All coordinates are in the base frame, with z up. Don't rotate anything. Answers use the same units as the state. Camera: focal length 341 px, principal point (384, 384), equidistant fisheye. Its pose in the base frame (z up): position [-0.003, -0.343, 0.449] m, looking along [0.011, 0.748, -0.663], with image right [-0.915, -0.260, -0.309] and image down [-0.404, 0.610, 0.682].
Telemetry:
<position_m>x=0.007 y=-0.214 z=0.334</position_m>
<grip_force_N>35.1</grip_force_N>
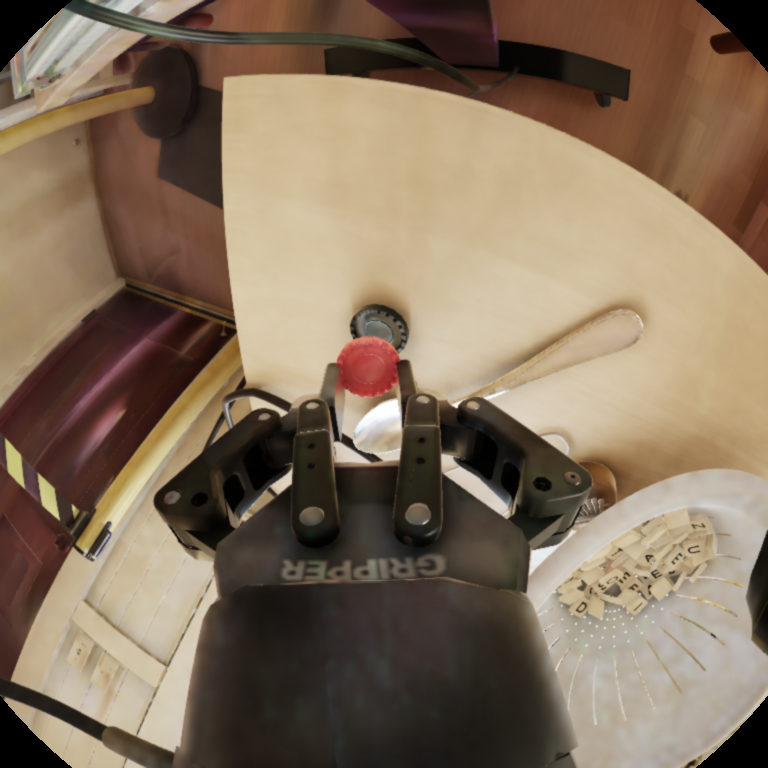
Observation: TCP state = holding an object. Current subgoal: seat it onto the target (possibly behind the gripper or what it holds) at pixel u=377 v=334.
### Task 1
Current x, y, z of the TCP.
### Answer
x=0.007 y=-0.214 z=0.334
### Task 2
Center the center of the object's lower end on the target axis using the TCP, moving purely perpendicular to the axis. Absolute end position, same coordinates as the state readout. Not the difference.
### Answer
x=0.010 y=-0.218 z=0.334
